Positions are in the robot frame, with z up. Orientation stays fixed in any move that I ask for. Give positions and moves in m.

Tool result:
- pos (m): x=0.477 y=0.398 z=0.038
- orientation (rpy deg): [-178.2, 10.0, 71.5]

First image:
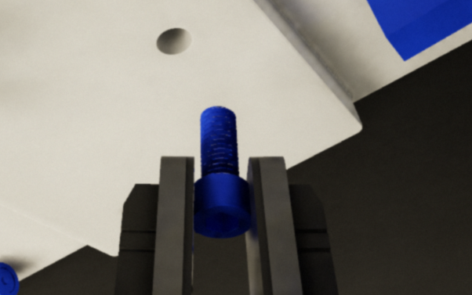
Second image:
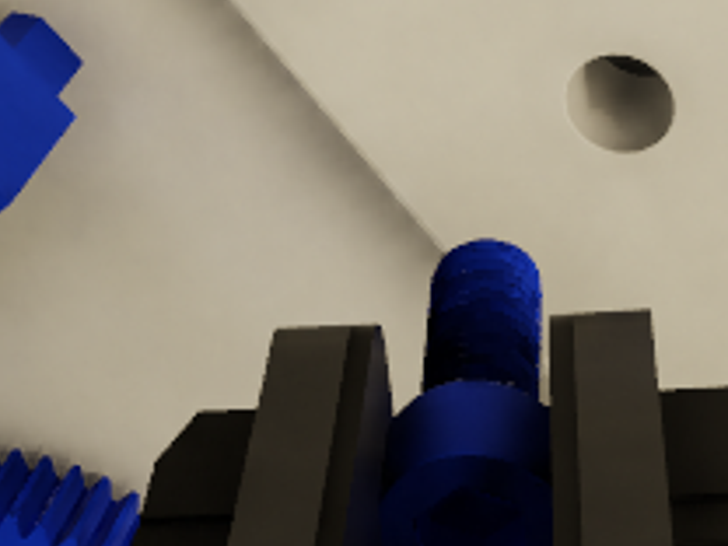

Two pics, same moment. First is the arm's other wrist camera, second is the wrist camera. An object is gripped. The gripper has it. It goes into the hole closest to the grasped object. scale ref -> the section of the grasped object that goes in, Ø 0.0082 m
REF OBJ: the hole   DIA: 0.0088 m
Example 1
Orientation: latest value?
[-178.2, 10.0, 71.5]
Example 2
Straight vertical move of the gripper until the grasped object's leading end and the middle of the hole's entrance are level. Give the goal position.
x=0.477 y=0.398 z=0.011
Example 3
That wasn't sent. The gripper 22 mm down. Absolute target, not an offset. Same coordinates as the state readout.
x=0.477 y=0.398 z=0.016
